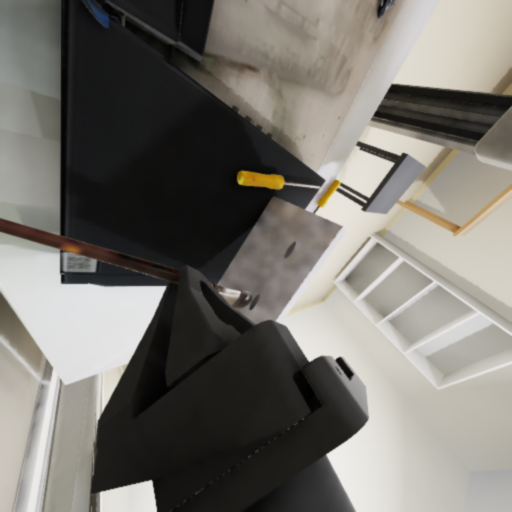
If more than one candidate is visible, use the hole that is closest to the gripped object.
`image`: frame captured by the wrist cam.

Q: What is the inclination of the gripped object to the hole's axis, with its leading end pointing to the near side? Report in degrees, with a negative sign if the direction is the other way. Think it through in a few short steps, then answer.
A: If it were straight, the gripped object would be seen about 38° from end-on
It's seen about 29° from end-on
Its tail end leans 38 - 29 = 9° to the near side, so its leading end points to the far side
Answer: -9
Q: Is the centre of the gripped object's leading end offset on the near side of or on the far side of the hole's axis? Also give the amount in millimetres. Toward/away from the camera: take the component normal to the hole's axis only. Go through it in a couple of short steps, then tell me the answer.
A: Leading end at (250, 302), hole at (254, 302)
Gap along the axis ≈ 10.8 mm
Pushed straight in, it lands at (255, 303)
Its miss has a component of 1.3 px to the near side
Scale that way ≈ 0.7 px/mm
Offset = 1.3 / 0.7 = 1.9 mm
Answer: near side, 1.9 mm
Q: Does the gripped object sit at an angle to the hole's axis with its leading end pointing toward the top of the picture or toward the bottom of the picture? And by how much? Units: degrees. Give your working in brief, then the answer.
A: Leading end at (250, 302)
50 mm back along its center line: (223, 293)
If it were straight, that would be at (215, 299)
The difference has a component of 6.4 px toward the top of the picture
At about 1.17 px/mm, that's 6.4 / 1.17 = 5.5 mm
Its tail end leans asin(5.5 / 50) = 6° that way, so its leading end points toward the bottom of the picture
Answer: down, 6°
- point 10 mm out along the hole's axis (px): (249, 301)
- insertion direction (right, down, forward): [0.59, 0.25, 0.77]
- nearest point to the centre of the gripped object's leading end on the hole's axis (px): (248, 301)
